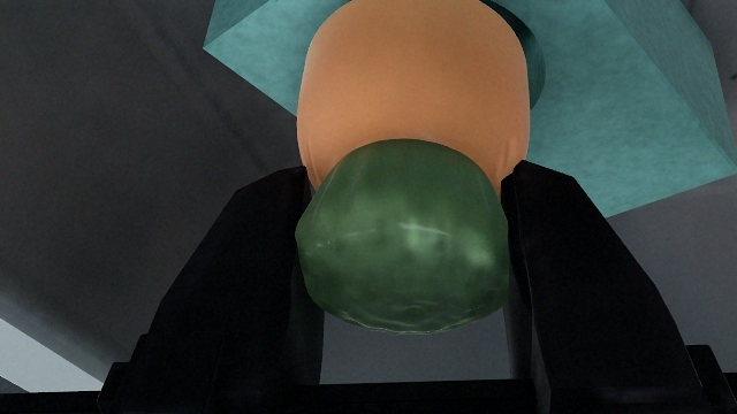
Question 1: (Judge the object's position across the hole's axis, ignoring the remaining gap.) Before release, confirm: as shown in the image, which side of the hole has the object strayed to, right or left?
Left

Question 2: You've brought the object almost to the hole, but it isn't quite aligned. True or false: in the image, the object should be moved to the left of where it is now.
False

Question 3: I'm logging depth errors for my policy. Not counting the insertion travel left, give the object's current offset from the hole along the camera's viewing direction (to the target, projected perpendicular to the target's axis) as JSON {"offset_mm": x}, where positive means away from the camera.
{"offset_mm": -5.8}

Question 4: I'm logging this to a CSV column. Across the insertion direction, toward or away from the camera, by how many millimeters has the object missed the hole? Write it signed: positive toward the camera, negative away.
5.8

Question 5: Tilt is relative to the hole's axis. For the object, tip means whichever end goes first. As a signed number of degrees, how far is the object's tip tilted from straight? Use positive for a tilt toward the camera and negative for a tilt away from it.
-3°
